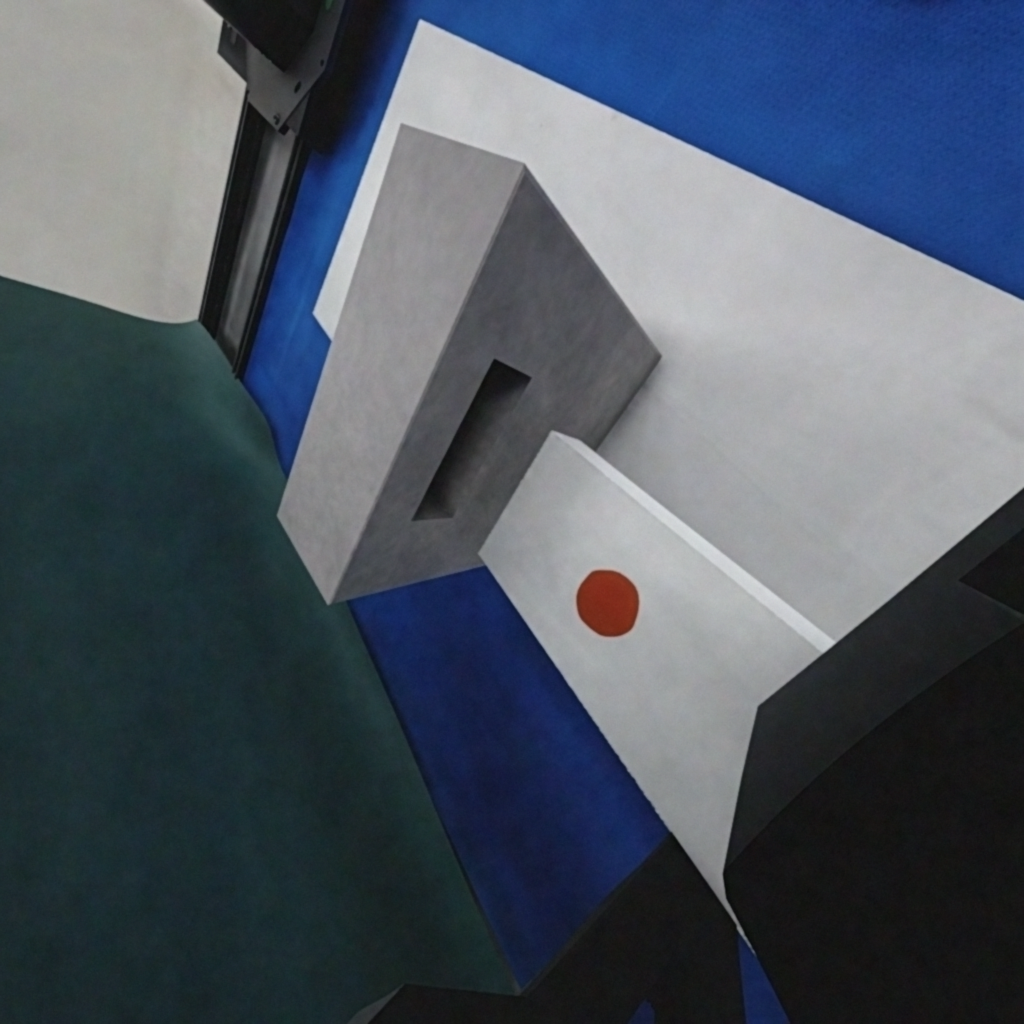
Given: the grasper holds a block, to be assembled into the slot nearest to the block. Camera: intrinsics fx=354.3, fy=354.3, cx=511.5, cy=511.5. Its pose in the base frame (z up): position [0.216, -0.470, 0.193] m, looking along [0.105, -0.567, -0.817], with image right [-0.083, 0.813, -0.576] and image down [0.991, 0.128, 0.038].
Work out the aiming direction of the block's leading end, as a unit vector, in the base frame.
[-0.51, -0.84, -0.18]

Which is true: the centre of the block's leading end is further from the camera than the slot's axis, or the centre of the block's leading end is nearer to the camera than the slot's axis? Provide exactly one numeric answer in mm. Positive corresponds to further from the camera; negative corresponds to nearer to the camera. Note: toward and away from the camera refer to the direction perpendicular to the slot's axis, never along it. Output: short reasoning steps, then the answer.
Leading end at (526, 499), slot at (469, 451)
Gap along the axis ≈ 14.5 mm
Pushed straight in, it lands at (501, 475)
Its miss has a component of 39.9 px further from the camera
Scale that way ≈ 1.56 px/mm
Offset = 39.9 / 1.56 = 25.6 mm
So: 25.6

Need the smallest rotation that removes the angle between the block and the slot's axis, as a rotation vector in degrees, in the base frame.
[-9, 6, -1]

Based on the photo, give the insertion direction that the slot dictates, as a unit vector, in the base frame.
[-0.53, -0.85, 0.00]

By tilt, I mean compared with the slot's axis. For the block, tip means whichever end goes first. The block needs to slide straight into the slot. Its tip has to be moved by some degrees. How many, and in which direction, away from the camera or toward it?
10 degrees, toward the camera.

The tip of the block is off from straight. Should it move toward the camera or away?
toward
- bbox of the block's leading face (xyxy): [477, 430, 579, 553]
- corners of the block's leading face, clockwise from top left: (551, 430), (579, 440), (507, 552), (477, 553)
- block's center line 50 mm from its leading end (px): (622, 602)
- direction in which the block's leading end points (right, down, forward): [-0.53, -0.62, 0.57]
